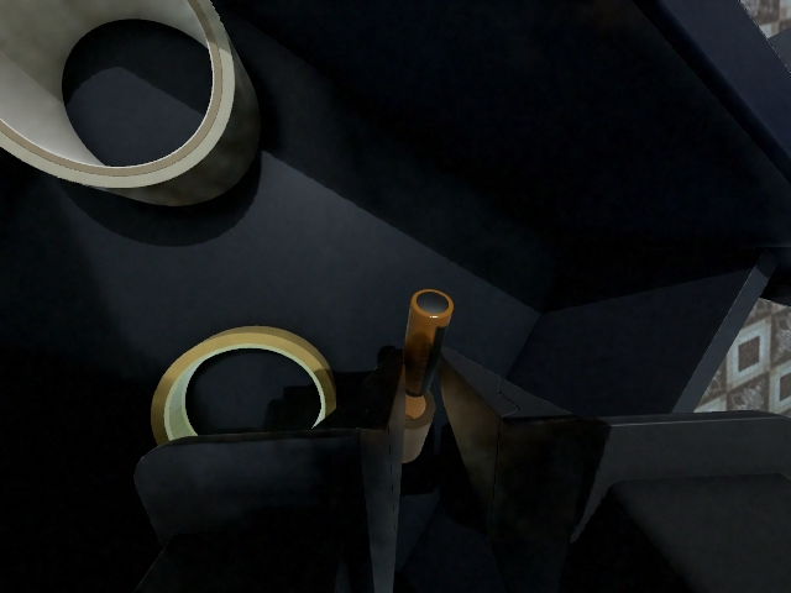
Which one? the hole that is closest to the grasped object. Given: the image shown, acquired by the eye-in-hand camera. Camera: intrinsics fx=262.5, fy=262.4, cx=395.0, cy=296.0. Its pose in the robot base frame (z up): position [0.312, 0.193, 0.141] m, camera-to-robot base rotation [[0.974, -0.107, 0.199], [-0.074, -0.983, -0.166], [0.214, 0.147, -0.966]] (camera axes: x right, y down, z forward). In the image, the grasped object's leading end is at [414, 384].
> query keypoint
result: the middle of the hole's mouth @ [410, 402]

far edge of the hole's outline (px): [413, 388]
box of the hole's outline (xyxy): [394, 388, 425, 418]
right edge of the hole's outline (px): [425, 407]
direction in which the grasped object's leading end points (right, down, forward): [-0.07, 0.76, 0.65]
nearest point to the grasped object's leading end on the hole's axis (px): [413, 388]
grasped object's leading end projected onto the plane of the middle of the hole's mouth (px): [410, 399]
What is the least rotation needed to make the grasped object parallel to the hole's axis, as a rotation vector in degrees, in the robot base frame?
[2, -1, 1]
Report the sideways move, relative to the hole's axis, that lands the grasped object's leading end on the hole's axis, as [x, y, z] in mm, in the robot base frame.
[-0.8, -0.9, 1.3]
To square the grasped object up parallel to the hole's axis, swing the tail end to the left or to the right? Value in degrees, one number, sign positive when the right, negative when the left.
0
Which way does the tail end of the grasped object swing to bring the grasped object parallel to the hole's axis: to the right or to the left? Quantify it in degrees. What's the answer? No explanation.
0 degrees
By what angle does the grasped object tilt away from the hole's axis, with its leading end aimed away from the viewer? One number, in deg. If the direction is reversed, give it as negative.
-2
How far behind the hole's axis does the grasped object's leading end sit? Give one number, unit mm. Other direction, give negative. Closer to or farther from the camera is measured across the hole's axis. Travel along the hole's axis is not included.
1.8
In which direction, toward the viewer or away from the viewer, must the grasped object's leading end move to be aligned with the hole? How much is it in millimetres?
toward, 1.8 mm
